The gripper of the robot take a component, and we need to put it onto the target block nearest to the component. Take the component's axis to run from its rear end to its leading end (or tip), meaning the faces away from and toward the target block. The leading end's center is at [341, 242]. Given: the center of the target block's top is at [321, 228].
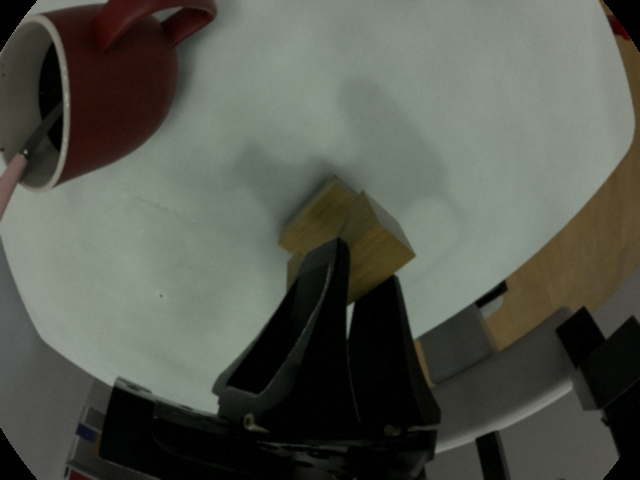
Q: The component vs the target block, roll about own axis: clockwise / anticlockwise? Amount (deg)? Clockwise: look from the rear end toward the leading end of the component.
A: 1° clockwise

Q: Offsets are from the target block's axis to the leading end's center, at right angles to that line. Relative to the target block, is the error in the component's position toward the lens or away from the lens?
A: Toward the lens

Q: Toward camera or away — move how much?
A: 6.2 mm away from the camera.

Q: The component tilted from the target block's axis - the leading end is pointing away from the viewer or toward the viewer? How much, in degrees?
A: 2° toward

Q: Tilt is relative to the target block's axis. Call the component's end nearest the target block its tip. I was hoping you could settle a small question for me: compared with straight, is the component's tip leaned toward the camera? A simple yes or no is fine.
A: Yes

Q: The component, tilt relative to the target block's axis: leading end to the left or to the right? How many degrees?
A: 4° left

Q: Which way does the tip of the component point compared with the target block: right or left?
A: Left

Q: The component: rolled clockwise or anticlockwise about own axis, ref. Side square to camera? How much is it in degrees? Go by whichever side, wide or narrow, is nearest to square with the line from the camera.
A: 35° anticlockwise

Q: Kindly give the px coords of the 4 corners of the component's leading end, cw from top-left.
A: [286, 261], [362, 189], [398, 222], [324, 283]

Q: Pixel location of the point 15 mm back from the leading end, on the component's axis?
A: [345, 261]

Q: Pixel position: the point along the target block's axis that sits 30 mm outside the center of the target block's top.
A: [322, 259]

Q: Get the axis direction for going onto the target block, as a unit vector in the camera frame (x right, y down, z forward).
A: [-0.01, -0.59, 0.81]

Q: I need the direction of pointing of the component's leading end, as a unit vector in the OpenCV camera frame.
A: [-0.08, -0.61, 0.79]

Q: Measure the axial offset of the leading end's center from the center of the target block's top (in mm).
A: 24.8

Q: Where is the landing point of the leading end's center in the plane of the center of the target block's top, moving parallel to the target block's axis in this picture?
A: [338, 218]

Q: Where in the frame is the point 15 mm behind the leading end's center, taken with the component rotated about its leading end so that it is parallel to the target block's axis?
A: [343, 260]
